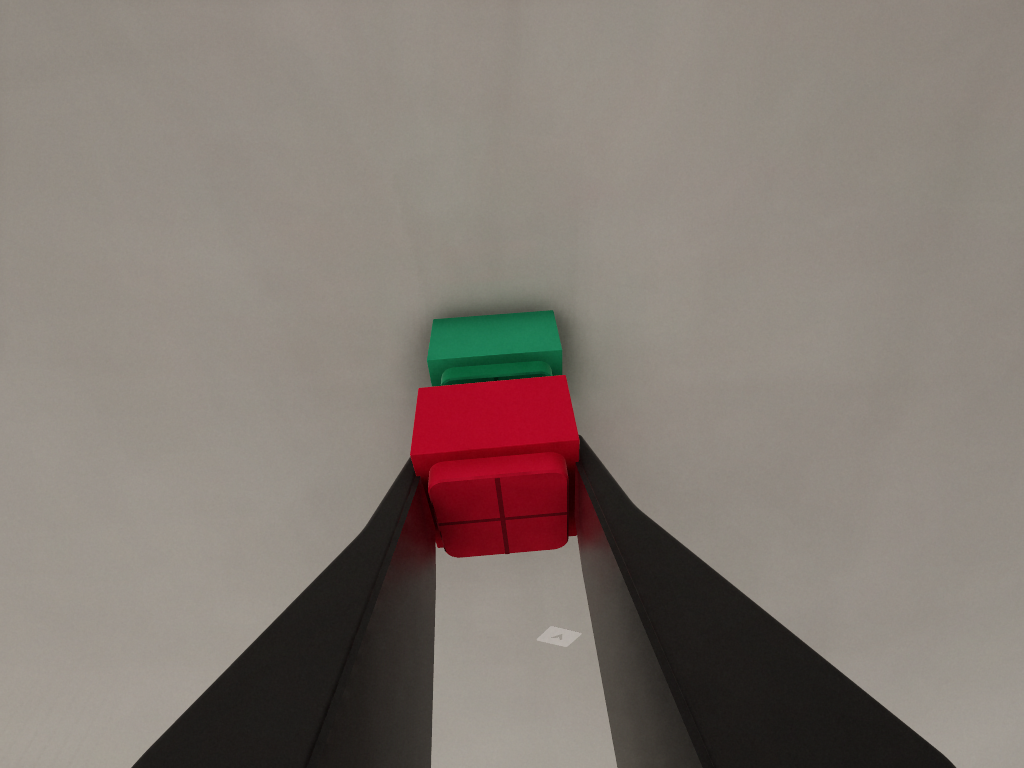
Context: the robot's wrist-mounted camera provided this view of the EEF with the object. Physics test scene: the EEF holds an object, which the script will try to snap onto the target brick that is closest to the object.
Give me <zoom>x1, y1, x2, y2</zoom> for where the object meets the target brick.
<zoom>340, 290, 610, 560</zoom>
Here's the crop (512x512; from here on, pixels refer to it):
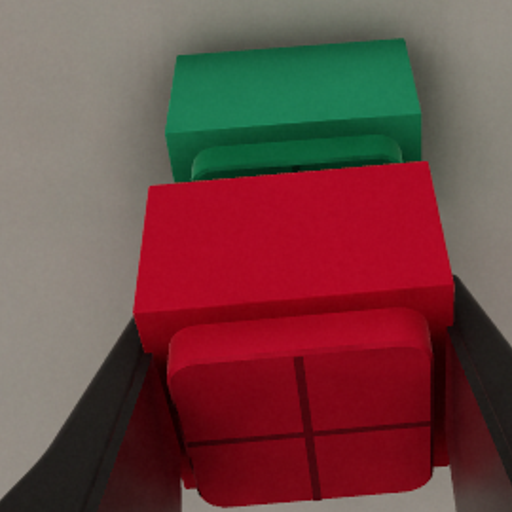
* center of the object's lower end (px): [300, 270]
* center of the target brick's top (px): [304, 246]
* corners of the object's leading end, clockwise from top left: [148, 184], [428, 159], [428, 341], [192, 362]
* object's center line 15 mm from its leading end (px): [305, 366]
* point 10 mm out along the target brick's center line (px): [306, 300]

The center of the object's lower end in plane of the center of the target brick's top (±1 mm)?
no
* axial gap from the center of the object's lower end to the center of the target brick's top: 0.56 cm
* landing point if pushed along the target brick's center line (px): [299, 240]

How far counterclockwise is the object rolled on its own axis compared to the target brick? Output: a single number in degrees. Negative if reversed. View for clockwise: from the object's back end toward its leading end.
1

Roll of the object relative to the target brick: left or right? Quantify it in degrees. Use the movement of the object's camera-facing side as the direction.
1 degree left

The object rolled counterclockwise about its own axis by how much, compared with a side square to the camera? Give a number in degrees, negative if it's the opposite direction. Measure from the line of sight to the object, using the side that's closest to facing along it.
3

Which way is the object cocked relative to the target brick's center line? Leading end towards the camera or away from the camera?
towards

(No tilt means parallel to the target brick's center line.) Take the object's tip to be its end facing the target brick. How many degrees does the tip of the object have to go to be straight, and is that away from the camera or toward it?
4°, away from the camera

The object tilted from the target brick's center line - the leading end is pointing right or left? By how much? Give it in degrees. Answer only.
1 degree left

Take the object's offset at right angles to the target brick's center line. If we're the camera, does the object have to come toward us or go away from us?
away from us

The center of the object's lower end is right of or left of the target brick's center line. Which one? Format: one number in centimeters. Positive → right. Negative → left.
-0.06

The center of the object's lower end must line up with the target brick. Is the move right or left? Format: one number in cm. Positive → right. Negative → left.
0.06
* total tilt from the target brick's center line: 4 degrees
